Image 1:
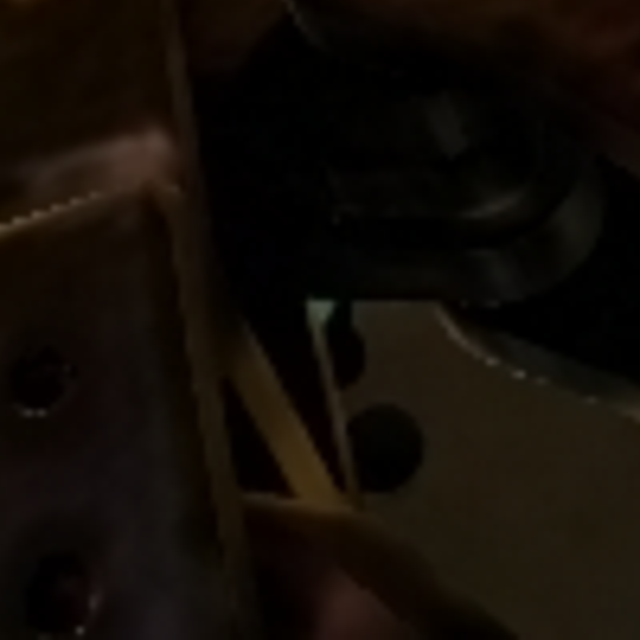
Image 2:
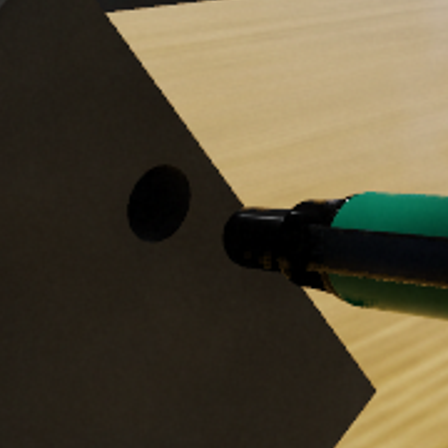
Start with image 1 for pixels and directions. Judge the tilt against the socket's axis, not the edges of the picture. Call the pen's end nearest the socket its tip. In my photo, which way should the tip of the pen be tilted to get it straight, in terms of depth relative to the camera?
Toward the camera
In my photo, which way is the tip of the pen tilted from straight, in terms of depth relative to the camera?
Away from the camera
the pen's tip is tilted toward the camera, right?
no
